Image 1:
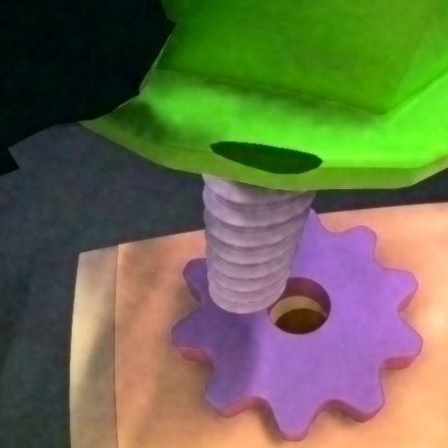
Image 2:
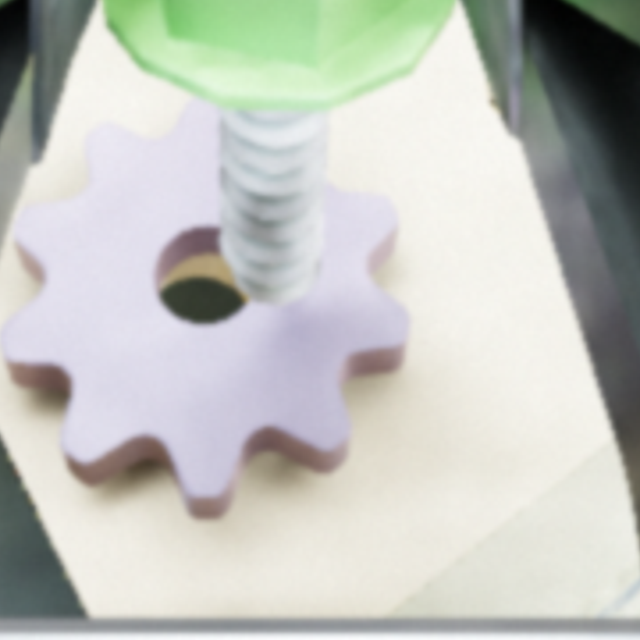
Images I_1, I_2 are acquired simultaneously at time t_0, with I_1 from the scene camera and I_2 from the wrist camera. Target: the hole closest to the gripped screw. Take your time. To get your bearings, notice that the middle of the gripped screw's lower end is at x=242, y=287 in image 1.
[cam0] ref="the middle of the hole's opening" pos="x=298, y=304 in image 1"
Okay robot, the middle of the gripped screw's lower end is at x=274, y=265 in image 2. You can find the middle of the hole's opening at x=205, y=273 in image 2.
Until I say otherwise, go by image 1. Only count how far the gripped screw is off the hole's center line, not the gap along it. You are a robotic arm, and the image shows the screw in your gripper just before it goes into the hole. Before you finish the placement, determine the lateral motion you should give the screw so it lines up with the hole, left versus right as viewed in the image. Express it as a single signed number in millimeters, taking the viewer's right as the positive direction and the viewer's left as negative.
+10.1 mm
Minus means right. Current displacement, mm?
10.1 mm
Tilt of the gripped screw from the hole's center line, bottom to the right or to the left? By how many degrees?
left, 7.7 degrees
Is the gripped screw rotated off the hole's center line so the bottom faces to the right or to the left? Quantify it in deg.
left, 7.7 degrees
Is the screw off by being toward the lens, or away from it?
Toward the lens, 4.9 mm.
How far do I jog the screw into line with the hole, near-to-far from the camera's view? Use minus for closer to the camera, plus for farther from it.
+4.9 mm
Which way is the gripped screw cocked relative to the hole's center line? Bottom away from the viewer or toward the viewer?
away
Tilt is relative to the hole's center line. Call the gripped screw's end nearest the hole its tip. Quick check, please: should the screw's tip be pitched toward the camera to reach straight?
Yes
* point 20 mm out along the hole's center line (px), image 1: x=301, y=247
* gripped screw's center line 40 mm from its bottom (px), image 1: x=269, y=85
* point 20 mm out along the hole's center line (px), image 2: x=199, y=198
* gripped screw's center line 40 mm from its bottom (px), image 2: x=282, y=27
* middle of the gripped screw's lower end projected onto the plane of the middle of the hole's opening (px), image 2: x=274, y=323
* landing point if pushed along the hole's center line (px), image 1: x=250, y=329
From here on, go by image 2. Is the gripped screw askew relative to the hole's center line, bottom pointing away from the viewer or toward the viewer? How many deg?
toward, 9.2 degrees
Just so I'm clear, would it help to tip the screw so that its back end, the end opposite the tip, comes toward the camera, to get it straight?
Yes
